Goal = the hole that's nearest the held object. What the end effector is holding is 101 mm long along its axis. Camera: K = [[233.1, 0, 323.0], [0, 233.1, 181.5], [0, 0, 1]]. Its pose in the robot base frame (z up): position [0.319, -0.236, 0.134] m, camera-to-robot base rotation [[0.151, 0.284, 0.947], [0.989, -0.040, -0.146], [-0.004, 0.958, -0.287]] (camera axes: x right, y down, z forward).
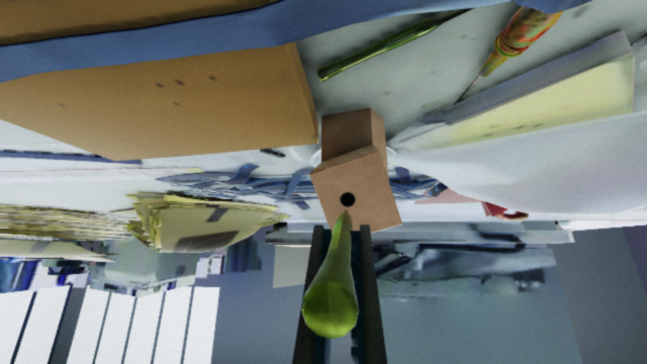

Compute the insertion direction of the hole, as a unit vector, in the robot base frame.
[0.87, 0.00, -0.49]

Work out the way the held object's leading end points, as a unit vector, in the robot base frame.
[0.94, -0.02, -0.33]

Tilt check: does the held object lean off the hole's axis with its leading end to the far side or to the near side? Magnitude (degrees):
far side, 10 degrees

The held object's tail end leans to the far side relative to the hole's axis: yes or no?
no

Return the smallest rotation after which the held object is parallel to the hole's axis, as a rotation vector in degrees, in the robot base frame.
[1, 10, 1]

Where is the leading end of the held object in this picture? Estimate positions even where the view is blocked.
(345,212)

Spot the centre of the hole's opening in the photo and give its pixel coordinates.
(347,199)

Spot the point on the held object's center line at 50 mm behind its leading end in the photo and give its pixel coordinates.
(342,234)

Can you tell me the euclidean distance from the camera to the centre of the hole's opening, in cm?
16.7 cm

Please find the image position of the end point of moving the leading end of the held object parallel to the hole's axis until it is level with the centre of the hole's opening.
(347,199)

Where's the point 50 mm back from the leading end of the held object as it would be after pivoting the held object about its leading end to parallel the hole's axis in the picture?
(340,255)

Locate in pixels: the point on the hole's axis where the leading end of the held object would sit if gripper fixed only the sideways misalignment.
(346,212)
